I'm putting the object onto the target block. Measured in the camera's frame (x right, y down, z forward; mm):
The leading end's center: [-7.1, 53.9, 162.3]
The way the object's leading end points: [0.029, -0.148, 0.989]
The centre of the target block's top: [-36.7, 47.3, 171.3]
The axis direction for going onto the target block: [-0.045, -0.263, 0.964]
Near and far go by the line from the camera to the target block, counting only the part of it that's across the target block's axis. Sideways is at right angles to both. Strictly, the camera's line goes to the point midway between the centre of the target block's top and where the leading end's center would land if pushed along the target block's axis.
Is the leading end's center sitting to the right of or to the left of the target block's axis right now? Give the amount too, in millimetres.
29.4 mm right

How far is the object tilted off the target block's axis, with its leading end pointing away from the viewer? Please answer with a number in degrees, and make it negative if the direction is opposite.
6

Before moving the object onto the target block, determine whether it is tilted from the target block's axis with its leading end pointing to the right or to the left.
right
